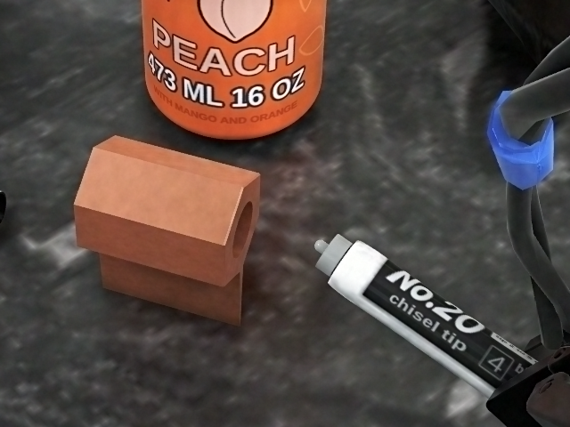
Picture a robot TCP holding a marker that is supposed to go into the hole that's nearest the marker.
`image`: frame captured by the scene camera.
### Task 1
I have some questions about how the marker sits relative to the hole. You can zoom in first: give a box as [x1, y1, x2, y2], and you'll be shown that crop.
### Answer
[160, 77, 510, 427]
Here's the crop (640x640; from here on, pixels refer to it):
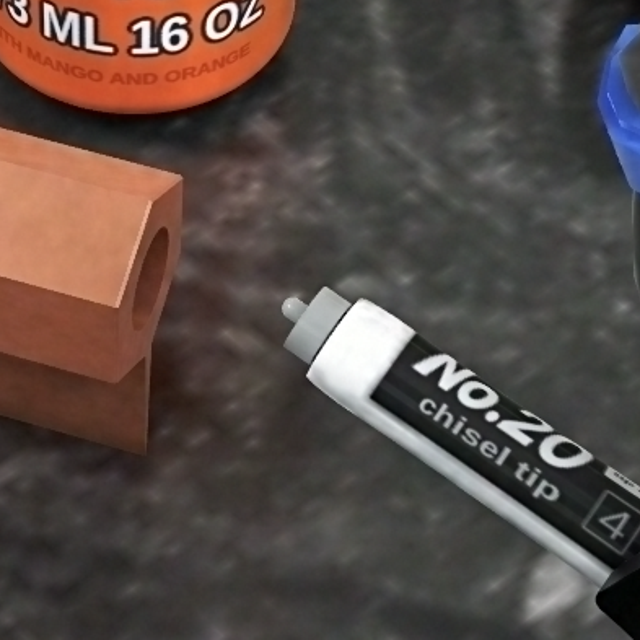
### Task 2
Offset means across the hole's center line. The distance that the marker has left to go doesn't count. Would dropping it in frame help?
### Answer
Yes
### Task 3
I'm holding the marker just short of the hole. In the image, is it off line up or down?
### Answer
up
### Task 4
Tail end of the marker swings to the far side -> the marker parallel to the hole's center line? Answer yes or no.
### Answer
no
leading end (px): (283, 302)
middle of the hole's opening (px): (150, 279)
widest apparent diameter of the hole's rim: 109 px
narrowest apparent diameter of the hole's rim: 24 px
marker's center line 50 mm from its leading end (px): (527, 472)
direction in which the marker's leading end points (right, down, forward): [-0.82, -0.57, 0.11]
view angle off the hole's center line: 77.4°
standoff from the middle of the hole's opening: 23.0 mm
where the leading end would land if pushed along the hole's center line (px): (155, 267)
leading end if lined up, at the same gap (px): (278, 314)
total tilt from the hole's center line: 20.3°
